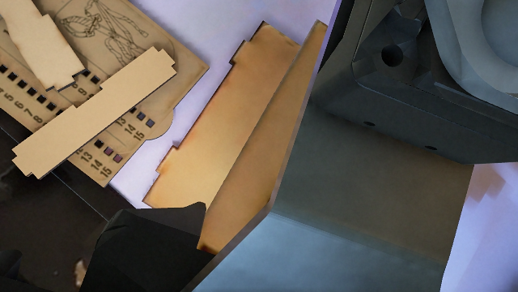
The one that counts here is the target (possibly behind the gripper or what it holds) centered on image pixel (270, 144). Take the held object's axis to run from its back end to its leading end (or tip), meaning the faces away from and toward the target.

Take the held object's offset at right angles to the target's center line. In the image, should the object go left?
No
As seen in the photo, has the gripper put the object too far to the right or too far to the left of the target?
It has put it too far to the left.
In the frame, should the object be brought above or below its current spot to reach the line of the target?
Above
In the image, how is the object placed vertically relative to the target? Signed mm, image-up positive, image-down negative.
-5 mm
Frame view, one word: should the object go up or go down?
up
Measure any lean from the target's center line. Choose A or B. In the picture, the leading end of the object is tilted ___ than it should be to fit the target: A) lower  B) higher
A
